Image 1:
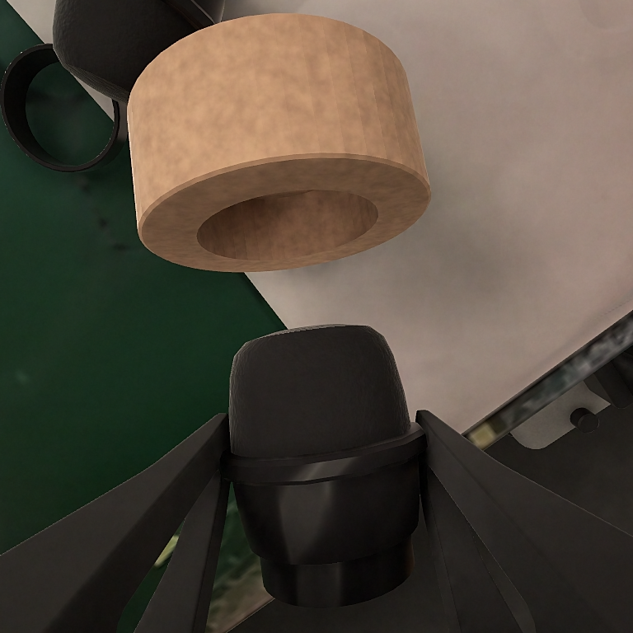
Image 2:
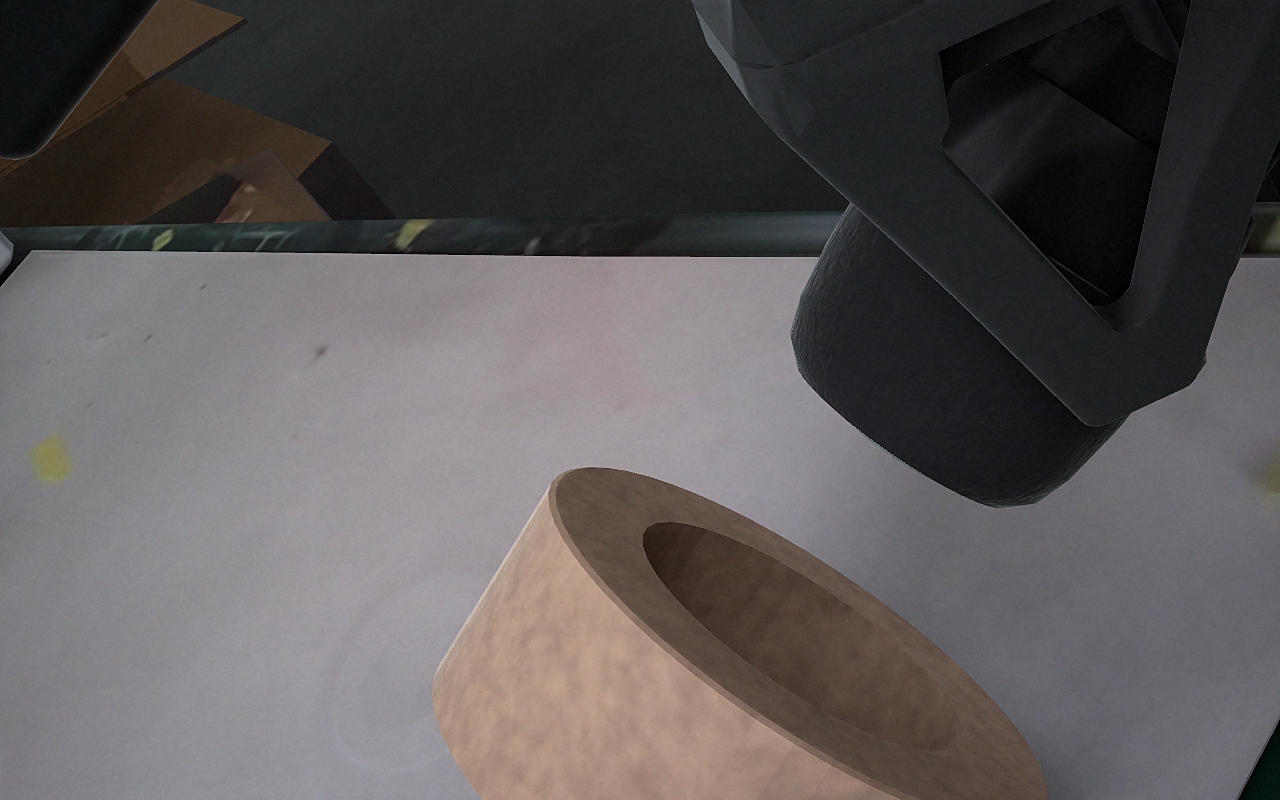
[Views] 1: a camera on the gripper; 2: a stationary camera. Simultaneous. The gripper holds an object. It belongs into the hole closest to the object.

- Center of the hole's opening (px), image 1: x=289, y=231
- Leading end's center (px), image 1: x=306, y=328
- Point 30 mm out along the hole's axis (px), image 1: x=304, y=336
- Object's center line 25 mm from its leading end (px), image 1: x=319, y=424
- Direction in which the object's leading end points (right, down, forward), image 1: [-0.13, -0.98, 0.13]
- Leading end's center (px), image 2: x=892, y=444
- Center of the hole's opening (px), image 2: x=802, y=631
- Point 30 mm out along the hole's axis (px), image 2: x=923, y=449
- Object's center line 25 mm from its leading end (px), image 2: x=1002, y=288
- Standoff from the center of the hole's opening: 28.6 mm
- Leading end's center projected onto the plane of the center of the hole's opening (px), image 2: x=777, y=618
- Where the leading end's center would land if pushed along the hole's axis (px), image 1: x=291, y=226
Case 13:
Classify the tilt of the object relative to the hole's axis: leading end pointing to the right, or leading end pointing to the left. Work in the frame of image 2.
Left
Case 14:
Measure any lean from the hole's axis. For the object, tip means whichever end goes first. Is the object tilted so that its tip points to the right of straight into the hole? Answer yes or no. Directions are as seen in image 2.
no
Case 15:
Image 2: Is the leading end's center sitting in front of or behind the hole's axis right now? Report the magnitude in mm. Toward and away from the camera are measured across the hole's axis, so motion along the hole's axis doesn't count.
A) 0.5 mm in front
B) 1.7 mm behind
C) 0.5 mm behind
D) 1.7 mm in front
D
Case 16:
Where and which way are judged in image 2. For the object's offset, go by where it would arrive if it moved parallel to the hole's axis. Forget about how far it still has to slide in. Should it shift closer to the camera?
No
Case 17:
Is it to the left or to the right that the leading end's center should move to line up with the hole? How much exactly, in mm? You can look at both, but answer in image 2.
3.8 mm right
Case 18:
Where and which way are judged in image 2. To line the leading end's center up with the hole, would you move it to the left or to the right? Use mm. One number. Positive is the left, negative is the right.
-3.8
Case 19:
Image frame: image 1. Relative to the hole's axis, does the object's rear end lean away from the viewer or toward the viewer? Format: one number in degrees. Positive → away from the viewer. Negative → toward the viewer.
1
